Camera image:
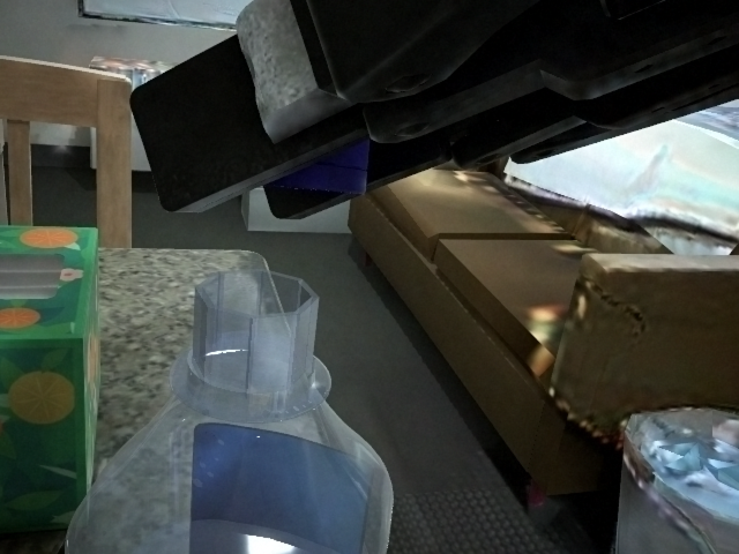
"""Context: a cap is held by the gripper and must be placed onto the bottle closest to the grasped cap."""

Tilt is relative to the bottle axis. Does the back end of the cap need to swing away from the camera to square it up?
No
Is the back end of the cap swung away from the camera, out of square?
Yes
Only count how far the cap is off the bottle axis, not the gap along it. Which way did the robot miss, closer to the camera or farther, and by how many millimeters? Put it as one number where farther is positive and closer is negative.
-4 mm
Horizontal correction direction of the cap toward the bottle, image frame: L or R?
L
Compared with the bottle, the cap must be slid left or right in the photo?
Left
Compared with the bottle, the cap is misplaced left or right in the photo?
Right
